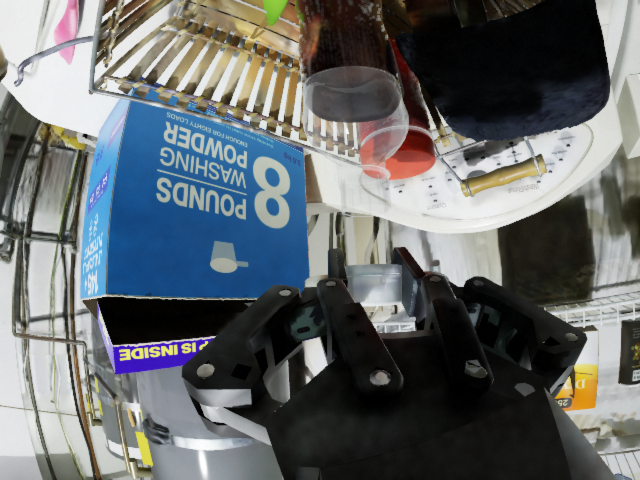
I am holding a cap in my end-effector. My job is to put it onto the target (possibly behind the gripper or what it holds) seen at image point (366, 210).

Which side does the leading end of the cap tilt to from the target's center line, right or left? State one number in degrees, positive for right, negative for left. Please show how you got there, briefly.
Leading end at (371, 266)
10 mm back along its center line: (371, 286)
If it were straight, that would be at (372, 286)
The difference has a component of 0.6 px left
At about 1.97 px/mm, that's 0.6 / 1.97 = 0.3 mm
Its rear end leans asin(0.3 / 10) = 2° that way, so its leading end points right
Final answer: 2
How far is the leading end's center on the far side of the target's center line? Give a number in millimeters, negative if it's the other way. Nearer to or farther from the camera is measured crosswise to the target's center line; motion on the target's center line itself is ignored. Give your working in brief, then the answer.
Leading end at (371, 266), target at (366, 210)
Gap along the axis ≈ 29.0 mm
Pushed straight on, it lands at (367, 211)
Its miss has a component of 0.7 px away from the camera
Scale that way ≈ 0.52 px/mm
Offset = 0.7 / 0.52 = 1.3 mm
Final answer: 1.3
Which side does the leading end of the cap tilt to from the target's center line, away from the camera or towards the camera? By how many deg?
1° towards
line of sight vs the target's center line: 74°
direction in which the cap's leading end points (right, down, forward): [-0.01, -0.99, 0.17]
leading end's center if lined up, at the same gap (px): (369, 266)
